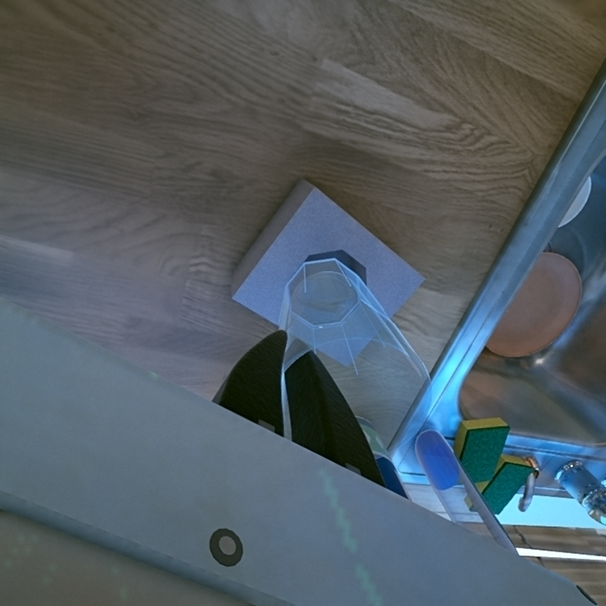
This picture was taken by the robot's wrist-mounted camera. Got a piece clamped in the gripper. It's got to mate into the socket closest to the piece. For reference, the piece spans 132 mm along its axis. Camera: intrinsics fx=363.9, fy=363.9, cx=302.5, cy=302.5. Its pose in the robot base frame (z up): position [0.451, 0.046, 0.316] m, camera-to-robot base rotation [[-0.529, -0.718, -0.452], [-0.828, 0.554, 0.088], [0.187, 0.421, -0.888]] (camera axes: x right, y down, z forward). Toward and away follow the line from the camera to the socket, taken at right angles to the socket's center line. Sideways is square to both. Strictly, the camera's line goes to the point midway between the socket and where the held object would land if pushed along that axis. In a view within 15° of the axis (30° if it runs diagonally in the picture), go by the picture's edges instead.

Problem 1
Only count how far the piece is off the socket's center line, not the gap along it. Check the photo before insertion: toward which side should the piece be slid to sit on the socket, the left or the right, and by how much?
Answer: The right, 5.6 mm

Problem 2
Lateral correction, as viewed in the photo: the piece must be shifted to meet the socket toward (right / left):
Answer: Right

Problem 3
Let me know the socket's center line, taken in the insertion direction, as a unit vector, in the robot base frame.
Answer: [0.00, 0.00, -1.00]

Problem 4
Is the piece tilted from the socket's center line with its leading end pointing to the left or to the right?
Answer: Right

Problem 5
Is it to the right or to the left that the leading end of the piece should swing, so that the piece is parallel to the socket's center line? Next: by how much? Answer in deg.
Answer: Left, 7°

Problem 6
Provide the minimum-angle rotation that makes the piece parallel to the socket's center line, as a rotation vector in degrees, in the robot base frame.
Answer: [7, -4, 0]

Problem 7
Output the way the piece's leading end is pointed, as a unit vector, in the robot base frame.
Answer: [-0.07, -0.12, -0.99]

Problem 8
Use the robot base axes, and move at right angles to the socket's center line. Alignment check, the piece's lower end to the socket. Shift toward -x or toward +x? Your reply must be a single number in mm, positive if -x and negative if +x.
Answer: +2.2
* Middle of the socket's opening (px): x=329, y=289
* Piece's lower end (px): x=323, y=293
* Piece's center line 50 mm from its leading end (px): x=330, y=323
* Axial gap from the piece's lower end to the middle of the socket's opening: 4.1 mm
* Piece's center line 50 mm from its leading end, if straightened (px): x=340, y=322
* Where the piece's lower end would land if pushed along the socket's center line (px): x=321, y=291
